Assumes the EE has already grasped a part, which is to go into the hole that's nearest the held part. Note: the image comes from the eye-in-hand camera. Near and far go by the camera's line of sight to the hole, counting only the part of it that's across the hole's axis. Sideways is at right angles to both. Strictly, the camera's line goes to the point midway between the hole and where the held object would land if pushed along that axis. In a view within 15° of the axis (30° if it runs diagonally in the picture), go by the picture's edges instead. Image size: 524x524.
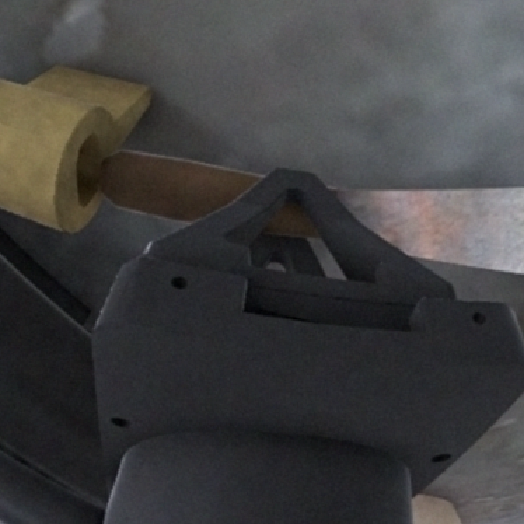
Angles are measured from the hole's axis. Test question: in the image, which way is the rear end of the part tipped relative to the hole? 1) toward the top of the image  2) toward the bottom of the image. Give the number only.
1
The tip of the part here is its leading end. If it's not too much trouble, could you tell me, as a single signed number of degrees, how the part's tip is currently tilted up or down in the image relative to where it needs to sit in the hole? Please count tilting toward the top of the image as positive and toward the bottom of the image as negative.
-4°
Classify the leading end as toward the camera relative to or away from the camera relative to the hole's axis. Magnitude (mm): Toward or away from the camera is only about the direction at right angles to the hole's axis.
away, 12.2 mm
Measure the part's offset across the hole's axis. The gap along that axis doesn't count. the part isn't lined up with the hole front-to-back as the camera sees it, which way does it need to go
forward, toward the camera
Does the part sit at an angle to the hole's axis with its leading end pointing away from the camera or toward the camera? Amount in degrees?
toward, 4 deg
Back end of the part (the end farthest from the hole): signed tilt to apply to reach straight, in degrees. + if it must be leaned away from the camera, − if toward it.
-4°
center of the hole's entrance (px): x=88, y=170
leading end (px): x=103, y=175
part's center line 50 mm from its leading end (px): x=245, y=202
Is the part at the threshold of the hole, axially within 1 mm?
yes
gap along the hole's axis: 0.8 mm
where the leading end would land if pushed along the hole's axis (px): x=101, y=175
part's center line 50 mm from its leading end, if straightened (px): x=243, y=212
